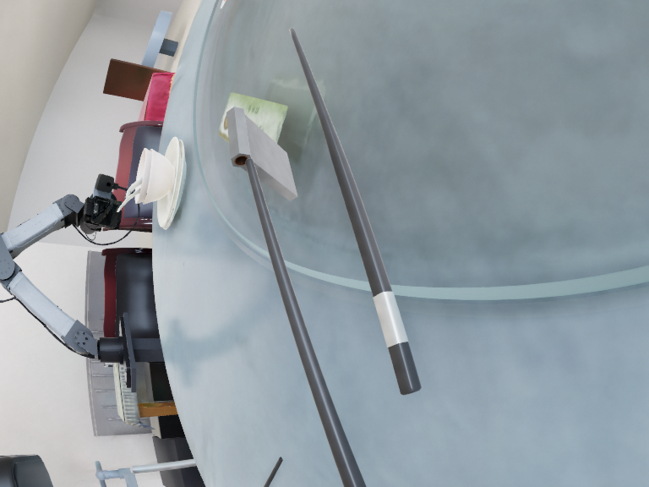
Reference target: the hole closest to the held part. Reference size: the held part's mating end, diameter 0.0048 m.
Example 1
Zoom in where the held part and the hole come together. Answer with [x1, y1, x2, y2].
[200, 120, 300, 220]
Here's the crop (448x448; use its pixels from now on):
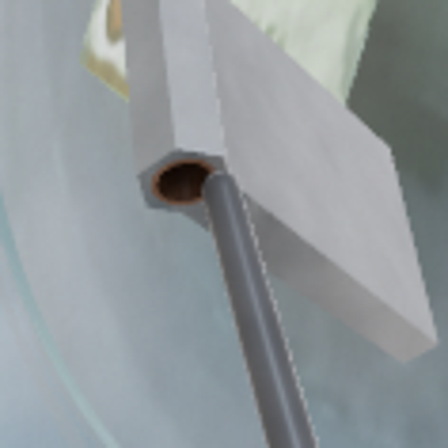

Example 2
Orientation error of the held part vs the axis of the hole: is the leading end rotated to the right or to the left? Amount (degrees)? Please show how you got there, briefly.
Leading end at (218, 180)
30 mm back along its center line: (275, 385)
If it were straight, that would be at (252, 395)
The difference has a component of 24.2 px to the right
At about 9.74 px/mm, that's 24.2 / 9.74 = 2.5 mm
Its rear end leans asin(2.5 / 30) = 5° that way, so its leading end points to the left
Answer: left, 5°

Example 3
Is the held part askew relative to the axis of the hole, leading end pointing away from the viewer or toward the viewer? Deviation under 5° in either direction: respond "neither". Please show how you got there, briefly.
Leading end at (218, 180)
30 mm back along its center line: (275, 385)
If it were straight, that would be at (252, 395)
The difference has a component of 4.6 px toward the viewer
At about 5.45 px/mm, that's 4.6 / 5.45 = 0.8 mm
Its rear end leans asin(0.8 / 30) = 2° that way, so its leading end points away from the viewer
Answer: neither

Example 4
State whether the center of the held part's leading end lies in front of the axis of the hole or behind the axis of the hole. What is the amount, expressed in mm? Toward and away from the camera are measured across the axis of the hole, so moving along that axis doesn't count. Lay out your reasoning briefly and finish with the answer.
Leading end at (218, 180), hole at (185, 182)
Gap along the axis ≈ 1.2 mm
Pushed straight in, it lands at (217, 172)
Its miss has a component of 4.7 px toward the viewer
Scale that way ≈ 5.83 px/mm
Offset = 4.7 / 5.83 = 0.8 mm
Answer: in front, 0.8 mm

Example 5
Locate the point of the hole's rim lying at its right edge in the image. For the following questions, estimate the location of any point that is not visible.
(213, 178)

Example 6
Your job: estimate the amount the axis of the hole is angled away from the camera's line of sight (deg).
48°

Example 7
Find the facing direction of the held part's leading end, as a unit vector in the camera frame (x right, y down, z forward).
[-0.32, -0.84, 0.44]

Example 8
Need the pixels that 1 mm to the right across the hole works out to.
8.7
